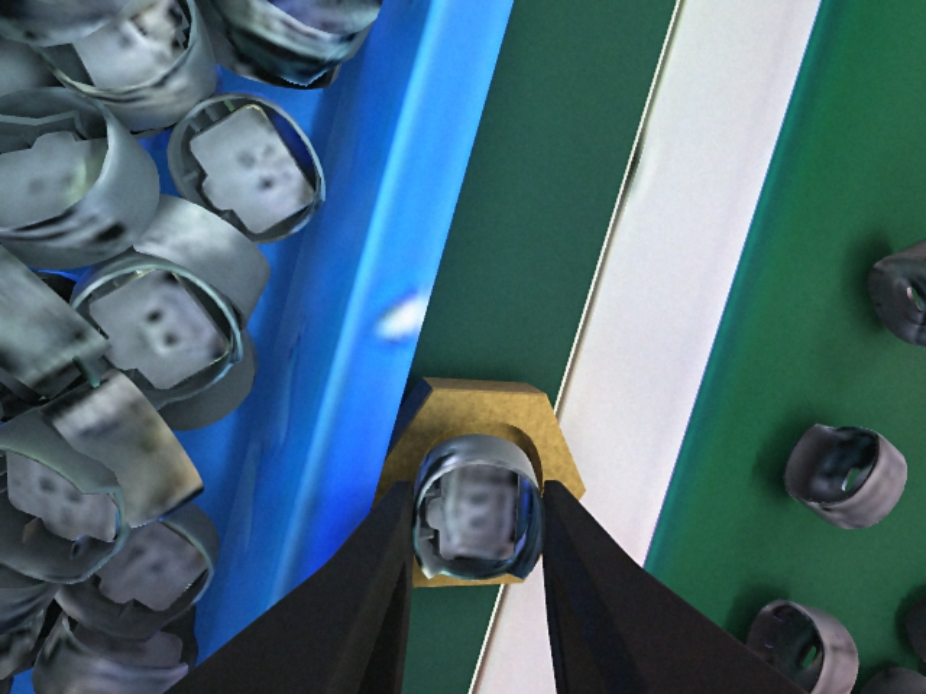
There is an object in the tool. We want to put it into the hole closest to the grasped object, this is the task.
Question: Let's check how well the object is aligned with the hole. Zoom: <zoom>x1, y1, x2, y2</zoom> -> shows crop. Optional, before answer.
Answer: <zoom>260, 340, 600, 680</zoom>
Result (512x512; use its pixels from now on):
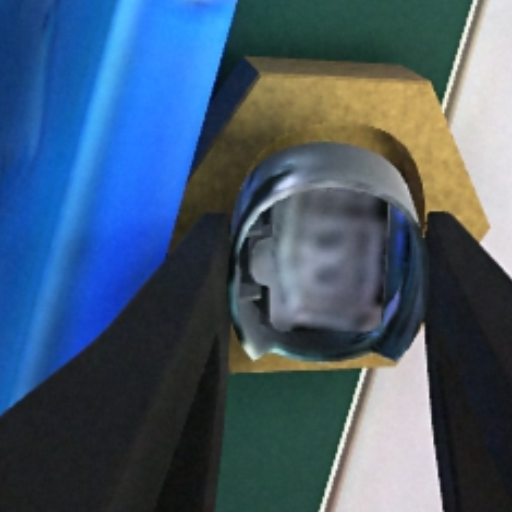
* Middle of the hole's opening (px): (331, 227)
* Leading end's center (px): (323, 237)
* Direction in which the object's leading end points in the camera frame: [-0.04, -0.23, 0.97]
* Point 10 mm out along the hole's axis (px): (351, 254)
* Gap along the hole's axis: 11.6 mm
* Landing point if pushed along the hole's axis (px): (302, 207)
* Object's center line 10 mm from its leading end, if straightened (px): (344, 267)

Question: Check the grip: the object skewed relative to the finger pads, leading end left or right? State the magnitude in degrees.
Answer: 3° left

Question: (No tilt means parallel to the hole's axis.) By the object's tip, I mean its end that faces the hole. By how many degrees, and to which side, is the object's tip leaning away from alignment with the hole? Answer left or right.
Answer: 12 degrees, right

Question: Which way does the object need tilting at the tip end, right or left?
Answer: Left

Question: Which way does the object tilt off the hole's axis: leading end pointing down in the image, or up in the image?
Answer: Up

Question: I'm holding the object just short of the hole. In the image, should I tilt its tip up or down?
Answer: Down

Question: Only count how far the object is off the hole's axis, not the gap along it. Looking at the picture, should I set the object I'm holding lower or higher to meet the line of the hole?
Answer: lower

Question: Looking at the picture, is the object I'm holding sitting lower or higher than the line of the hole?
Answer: higher
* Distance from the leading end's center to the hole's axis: 5.8 mm
